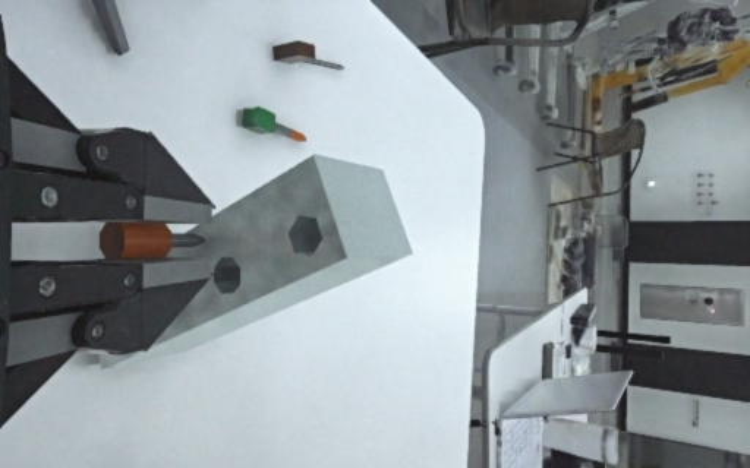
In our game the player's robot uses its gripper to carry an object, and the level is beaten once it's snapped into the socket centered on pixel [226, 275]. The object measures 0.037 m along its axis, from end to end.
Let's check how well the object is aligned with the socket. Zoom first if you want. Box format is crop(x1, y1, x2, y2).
crop(50, 120, 290, 360)
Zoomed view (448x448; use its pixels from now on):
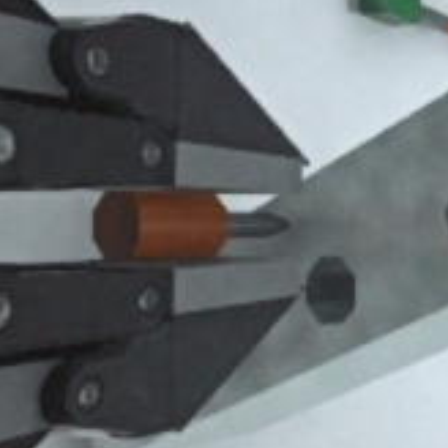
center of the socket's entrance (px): (330, 290)
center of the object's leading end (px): (286, 224)
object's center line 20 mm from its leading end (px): (201, 225)
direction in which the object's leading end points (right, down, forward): [0.46, 0.01, 0.89]
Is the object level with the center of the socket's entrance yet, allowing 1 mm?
yes
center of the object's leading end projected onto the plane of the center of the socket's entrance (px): (288, 224)
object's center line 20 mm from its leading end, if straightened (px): (197, 225)
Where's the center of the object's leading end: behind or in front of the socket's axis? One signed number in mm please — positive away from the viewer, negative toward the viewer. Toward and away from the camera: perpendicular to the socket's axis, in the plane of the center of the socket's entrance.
11.0
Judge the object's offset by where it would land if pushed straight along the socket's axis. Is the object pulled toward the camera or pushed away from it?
pushed
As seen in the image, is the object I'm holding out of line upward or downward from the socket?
upward
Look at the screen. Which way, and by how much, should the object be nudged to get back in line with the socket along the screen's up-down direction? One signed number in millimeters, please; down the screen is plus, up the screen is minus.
+13.3 mm
